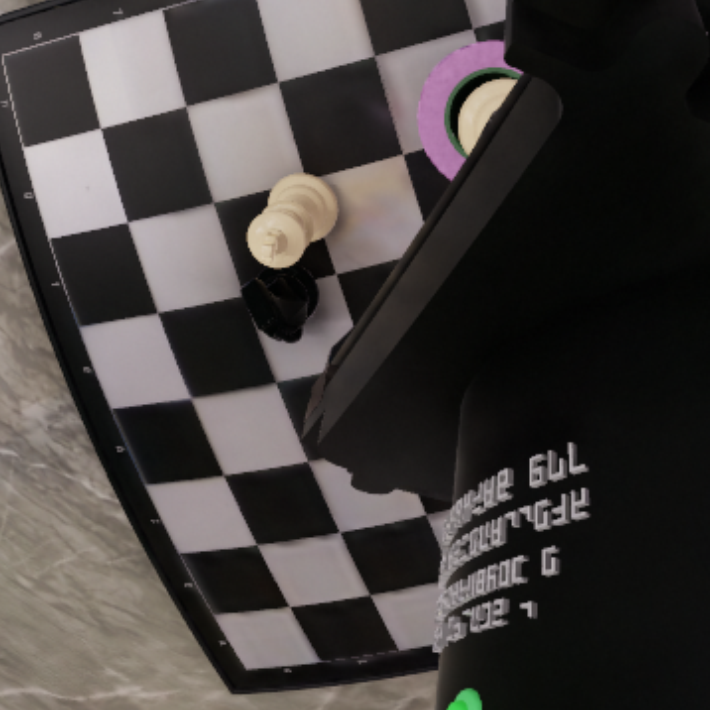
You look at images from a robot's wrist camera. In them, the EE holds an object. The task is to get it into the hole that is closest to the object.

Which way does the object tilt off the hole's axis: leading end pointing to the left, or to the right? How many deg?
Hard to tell from this view: somewhere between 20.0° left and 27.0° right. I'd look again from closer, or from another side.
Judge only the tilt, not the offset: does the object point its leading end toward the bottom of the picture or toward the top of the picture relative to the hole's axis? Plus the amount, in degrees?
Unclear from this view: somewhere between 10.0° up and 37.0° down. A closer look or another angle would help.
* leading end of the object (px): (503, 124)
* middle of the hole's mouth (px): (495, 117)
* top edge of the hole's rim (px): (495, 72)
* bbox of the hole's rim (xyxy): [449, 72, 540, 162]
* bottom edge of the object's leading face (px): (502, 169)
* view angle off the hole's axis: 6.6°
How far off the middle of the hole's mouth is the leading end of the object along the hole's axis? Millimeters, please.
Can't tell exactly from nearly end-on: roughly 10 to 34 mm. A side view would help.
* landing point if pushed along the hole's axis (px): (496, 118)
